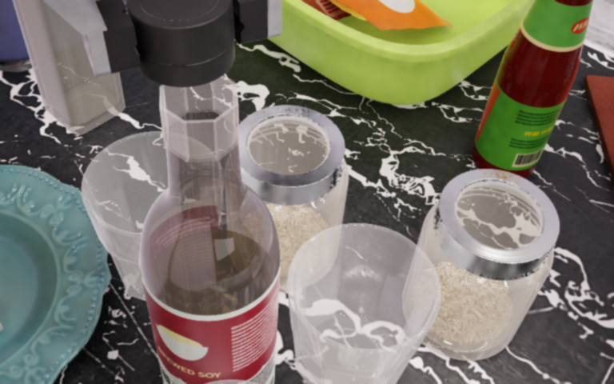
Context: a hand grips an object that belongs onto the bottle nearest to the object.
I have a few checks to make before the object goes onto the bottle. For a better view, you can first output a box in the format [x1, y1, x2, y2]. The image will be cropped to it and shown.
[90, 0, 290, 200]
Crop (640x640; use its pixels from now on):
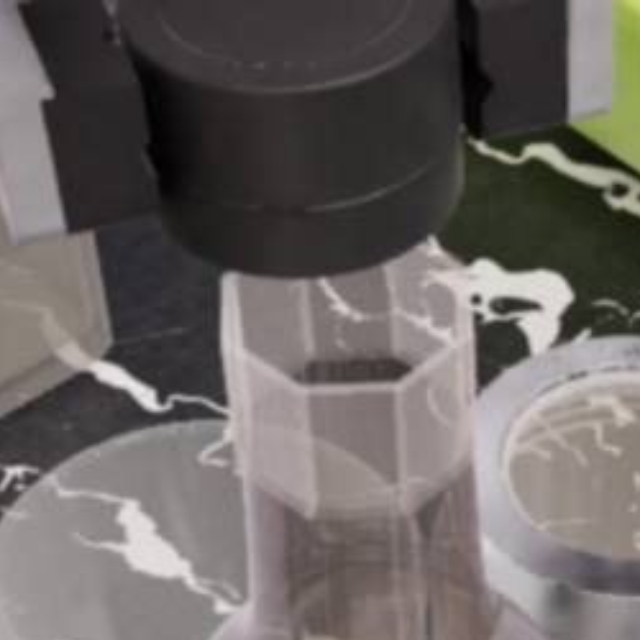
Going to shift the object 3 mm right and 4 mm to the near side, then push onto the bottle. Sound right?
Not yet. Swing the object's top 3° to the near side, pivoting on its leading end. Then make that move, and guide it straight on.
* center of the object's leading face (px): (307, 184)
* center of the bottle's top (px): (347, 306)
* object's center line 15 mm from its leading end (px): (293, 62)
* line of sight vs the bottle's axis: 48°
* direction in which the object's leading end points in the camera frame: [-0.02, 0.69, 0.73]
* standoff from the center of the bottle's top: 14 mm
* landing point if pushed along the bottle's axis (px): (316, 286)
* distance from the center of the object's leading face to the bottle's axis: 5 mm
